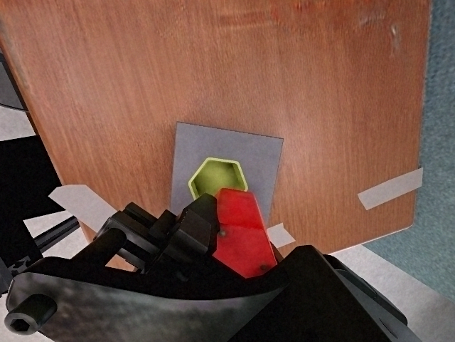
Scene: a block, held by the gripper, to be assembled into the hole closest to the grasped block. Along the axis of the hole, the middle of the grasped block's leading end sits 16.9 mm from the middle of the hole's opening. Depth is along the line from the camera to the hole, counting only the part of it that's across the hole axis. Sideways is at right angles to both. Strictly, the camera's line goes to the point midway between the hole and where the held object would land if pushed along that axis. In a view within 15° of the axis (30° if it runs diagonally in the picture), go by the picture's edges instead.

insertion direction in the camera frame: [-0.18, -0.18, 0.97]
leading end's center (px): [231, 214]
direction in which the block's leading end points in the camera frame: [0.04, -0.28, 0.96]

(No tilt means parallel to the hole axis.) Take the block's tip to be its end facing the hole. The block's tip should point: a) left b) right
a

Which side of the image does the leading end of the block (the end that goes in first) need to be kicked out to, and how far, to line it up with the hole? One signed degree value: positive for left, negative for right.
14°
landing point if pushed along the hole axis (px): [227, 205]
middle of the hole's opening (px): [218, 186]

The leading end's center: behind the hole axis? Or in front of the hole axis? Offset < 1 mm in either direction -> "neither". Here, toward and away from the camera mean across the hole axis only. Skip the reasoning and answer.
behind

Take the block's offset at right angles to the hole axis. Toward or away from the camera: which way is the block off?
Away from the camera
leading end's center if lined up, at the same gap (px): [221, 193]
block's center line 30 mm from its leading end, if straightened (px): [243, 239]
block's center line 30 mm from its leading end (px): [231, 245]
